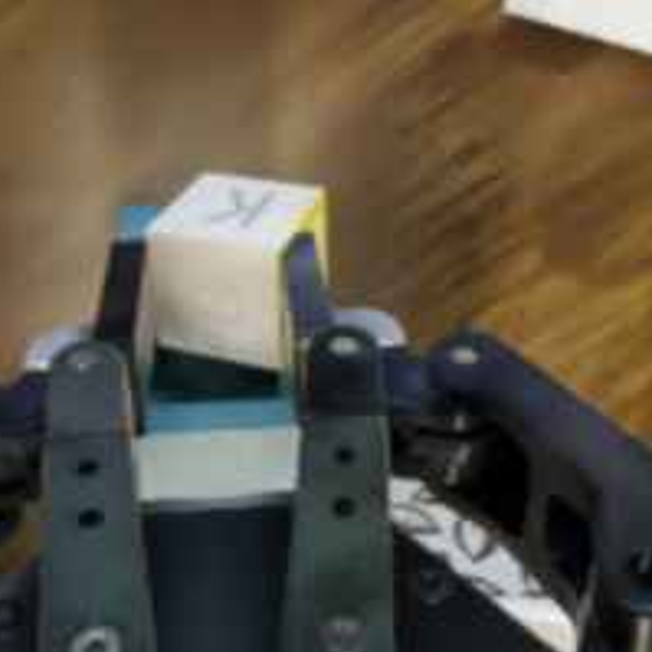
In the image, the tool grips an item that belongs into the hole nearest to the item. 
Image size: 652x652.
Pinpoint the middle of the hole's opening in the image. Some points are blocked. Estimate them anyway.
[221, 360]
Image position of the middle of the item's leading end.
[245, 323]
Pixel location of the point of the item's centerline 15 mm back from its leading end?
[241, 265]
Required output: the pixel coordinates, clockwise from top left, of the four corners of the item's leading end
[212, 280], [328, 301], [283, 374], [156, 347]
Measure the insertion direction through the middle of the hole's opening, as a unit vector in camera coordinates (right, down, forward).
[-0.03, 0.92, 0.40]
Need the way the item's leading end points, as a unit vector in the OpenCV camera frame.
[0.05, 0.89, 0.46]
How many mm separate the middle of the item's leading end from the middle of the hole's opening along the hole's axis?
4 mm
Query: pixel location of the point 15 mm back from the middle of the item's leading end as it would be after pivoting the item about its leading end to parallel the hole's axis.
[247, 263]
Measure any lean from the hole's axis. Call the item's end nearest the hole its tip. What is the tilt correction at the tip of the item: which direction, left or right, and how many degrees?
Left, 5°
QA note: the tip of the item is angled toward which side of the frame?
Right
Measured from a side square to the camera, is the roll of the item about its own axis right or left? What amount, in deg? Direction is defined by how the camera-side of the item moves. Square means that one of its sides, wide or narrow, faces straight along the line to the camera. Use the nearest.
25° left
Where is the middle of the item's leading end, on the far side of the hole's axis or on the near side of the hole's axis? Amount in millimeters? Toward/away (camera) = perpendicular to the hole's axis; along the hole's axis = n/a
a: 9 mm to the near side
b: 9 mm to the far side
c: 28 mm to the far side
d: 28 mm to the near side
b
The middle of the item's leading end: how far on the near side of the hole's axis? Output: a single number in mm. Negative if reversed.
-9
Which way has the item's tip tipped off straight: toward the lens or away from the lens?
Away from the lens, by 4°.
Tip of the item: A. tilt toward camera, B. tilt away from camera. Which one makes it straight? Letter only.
A
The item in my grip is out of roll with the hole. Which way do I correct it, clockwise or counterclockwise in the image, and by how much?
Counterclockwise, by 29°.
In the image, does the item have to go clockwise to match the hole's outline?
No.
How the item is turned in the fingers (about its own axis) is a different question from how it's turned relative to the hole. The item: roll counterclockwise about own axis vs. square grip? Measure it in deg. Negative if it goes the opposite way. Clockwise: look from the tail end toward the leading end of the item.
-25
